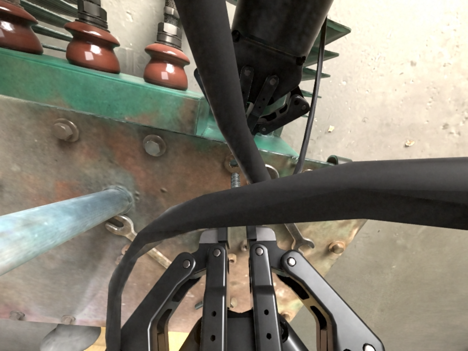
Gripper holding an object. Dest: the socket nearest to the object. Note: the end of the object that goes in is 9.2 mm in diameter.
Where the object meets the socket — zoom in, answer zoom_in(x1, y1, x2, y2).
zoom_in(190, 120, 290, 220)
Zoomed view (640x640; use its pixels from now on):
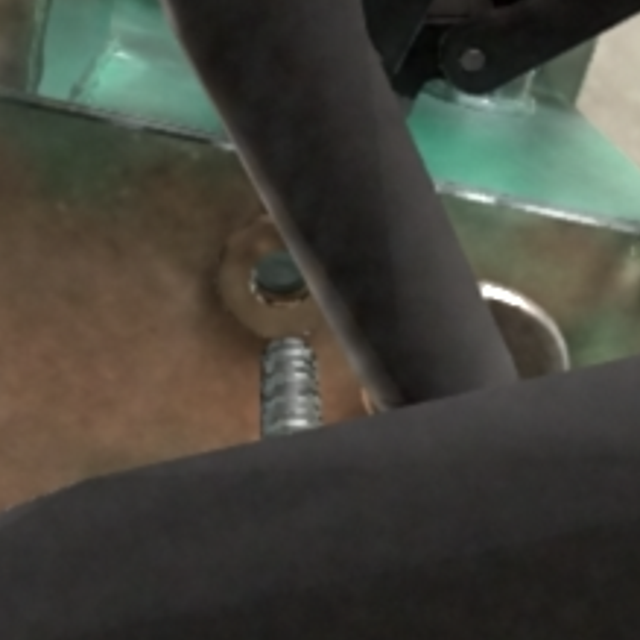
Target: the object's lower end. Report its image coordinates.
(288,360)
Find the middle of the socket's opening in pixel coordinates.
(282,279)
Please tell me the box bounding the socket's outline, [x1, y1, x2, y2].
[250, 251, 313, 308]
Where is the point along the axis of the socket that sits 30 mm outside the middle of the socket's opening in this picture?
(286,361)
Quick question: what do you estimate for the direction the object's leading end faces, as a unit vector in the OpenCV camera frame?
[-0.02, -0.52, 0.86]
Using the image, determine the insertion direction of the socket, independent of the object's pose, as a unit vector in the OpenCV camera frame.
[-0.02, -0.48, 0.88]
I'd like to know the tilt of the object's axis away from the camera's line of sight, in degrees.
31.5°
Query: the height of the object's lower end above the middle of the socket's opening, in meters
0.0268 m
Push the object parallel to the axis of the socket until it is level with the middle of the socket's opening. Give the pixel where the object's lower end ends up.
(284,288)
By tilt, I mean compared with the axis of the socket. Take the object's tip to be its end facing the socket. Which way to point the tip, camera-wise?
Away from the camera.
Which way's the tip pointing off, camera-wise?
Toward the camera.
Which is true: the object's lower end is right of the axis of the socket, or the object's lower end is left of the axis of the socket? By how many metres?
Right, 0.0003 m
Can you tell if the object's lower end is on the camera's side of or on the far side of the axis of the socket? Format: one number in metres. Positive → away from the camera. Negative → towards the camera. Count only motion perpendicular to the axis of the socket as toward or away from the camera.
0.0016
